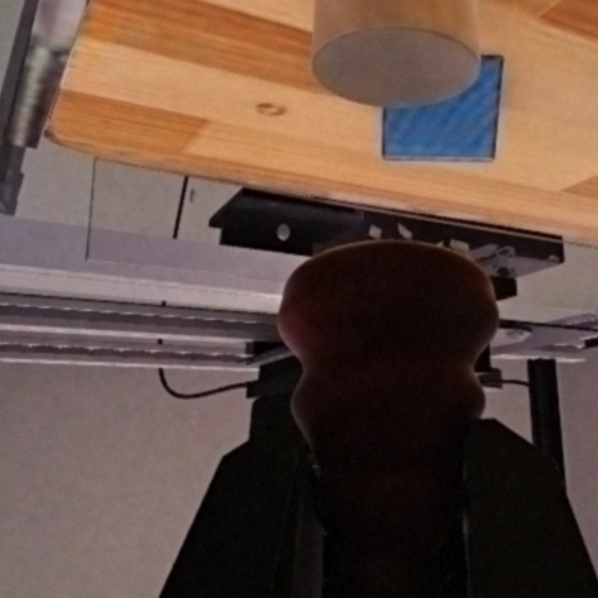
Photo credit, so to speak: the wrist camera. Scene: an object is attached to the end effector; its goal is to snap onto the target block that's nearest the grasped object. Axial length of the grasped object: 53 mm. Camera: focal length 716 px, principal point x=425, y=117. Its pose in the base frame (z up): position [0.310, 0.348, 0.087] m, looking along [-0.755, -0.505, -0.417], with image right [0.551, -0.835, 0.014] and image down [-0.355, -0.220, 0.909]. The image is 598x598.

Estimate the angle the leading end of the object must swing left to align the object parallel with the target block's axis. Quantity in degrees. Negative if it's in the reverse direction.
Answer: -0.3

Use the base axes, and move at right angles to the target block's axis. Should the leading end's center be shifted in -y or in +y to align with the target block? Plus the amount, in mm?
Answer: +y, 2.8 mm

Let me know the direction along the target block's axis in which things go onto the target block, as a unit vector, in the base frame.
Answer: [0.00, 0.00, -1.00]

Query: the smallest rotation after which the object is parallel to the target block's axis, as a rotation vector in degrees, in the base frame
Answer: [5, -9, 0]

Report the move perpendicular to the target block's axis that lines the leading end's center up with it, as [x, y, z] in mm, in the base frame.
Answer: [6.5, 2.8, 0.0]

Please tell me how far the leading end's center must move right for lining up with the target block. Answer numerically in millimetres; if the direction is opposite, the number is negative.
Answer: 0.9

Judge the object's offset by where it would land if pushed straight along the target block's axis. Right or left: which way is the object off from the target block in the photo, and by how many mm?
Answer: Left, 0.9 mm

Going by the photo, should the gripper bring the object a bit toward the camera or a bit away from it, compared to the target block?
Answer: A bit toward the camera, 7.0 mm.

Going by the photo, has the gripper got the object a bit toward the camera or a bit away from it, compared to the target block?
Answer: A bit away from the camera, 7.0 mm.

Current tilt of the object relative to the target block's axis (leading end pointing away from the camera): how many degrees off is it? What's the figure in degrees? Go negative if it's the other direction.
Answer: 10.0

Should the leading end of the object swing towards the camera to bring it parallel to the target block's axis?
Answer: Yes

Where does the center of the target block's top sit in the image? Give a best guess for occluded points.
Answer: x=396, y=73

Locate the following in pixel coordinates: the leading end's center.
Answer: x=389, y=273

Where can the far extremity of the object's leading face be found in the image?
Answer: x=389, y=307

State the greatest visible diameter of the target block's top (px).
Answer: 169 px

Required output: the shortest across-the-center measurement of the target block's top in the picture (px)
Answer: 80 px

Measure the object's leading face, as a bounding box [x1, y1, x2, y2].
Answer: [293, 232, 483, 307]

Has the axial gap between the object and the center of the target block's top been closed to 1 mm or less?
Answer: No

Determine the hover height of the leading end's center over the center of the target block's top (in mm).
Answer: 32.2 mm

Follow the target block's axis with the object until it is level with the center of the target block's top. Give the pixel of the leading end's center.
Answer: x=390, y=92

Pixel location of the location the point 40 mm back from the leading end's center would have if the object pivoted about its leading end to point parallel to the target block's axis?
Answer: x=387, y=569

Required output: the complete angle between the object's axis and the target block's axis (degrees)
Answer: 10.0°
